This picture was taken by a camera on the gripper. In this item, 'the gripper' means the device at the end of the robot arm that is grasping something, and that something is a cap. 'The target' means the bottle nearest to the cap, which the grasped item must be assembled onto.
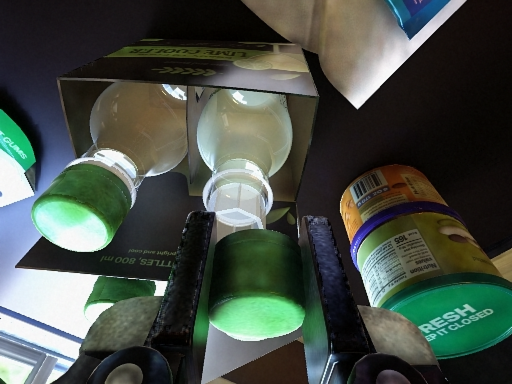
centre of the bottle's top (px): (234, 231)
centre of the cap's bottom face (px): (257, 258)
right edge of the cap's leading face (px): (302, 260)
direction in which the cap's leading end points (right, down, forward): [0.02, -0.67, 0.74]
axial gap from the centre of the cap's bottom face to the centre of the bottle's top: 0.014 m
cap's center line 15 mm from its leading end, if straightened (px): (256, 305)
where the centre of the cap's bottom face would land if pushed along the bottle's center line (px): (258, 223)
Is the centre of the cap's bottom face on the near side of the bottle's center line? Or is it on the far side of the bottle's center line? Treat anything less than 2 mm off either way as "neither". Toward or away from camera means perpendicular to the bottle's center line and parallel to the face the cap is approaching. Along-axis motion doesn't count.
near side
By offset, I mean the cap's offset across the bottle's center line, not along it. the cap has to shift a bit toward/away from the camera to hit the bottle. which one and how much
away, 4 mm
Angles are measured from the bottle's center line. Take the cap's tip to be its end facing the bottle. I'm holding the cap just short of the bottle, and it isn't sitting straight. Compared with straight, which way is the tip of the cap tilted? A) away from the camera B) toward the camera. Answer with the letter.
B
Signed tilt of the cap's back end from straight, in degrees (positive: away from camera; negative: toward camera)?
+6°
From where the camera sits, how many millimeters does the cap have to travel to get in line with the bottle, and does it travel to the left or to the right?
8 mm, to the left
